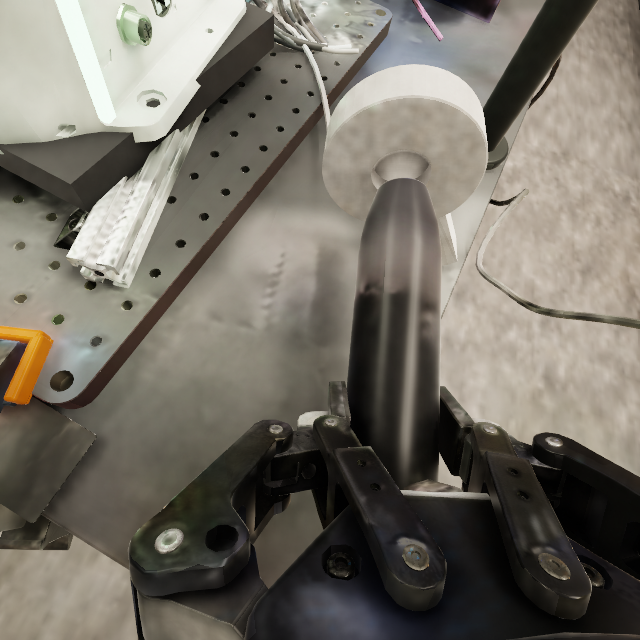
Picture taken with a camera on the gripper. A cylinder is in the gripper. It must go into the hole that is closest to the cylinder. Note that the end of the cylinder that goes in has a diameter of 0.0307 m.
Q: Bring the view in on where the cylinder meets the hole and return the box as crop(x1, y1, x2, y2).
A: crop(190, 90, 510, 410)
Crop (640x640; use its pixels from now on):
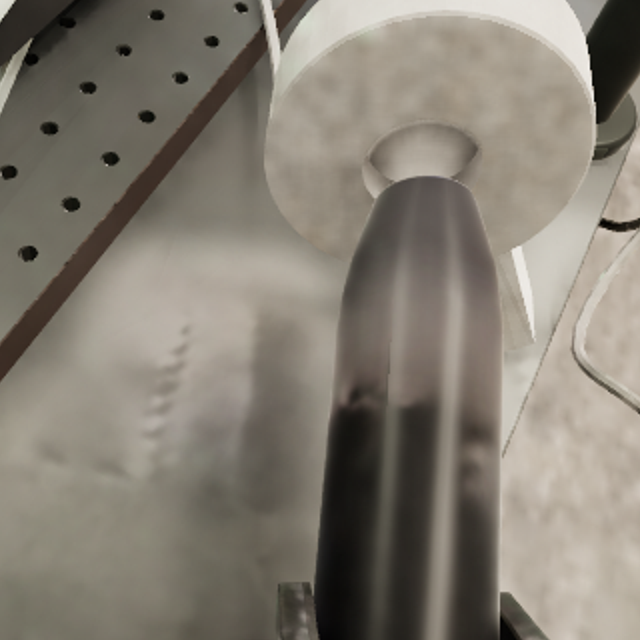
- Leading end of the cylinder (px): (423, 203)
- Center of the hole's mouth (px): (421, 170)
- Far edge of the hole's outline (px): (420, 213)
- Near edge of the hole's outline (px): (422, 119)
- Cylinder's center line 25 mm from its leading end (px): (419, 292)
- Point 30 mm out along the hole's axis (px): (419, 257)
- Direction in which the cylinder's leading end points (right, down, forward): [0.10, -0.96, 0.25]
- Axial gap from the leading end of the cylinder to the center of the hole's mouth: 16.9 mm
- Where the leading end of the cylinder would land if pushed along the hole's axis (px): (425, 154)
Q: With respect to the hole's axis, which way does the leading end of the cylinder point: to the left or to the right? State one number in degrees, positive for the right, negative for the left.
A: +1
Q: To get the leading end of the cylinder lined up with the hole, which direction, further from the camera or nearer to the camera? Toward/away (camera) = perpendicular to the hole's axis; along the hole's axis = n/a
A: Further
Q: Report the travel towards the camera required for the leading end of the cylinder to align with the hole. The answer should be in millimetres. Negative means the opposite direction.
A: -5.0
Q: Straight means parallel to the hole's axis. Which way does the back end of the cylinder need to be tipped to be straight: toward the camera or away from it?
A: The back end needs to be tipped toward the camera.
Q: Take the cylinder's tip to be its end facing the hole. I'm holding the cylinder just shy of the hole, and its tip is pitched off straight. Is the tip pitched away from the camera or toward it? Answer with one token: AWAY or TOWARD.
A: TOWARD
